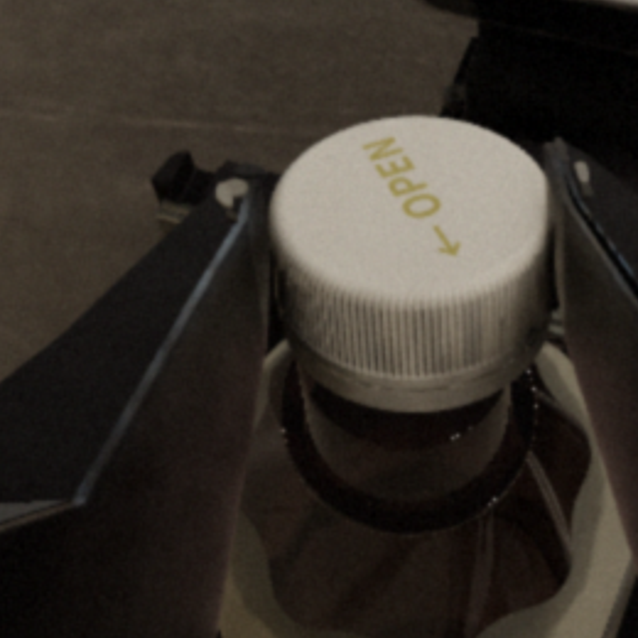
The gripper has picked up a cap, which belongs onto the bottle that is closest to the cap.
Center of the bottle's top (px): (403,342)
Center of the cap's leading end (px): (416,301)
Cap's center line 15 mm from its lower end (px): (410,196)
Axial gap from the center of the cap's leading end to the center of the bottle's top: 5 mm
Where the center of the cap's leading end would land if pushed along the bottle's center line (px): (417,327)
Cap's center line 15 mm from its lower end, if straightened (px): (412,223)
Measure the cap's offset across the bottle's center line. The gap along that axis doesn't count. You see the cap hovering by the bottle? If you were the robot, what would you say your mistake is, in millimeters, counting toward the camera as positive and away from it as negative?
-2 mm
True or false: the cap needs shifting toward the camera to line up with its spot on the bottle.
True
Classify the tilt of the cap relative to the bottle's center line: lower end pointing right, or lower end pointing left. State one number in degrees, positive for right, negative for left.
0
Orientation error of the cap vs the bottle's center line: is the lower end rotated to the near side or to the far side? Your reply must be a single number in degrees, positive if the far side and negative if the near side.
-14
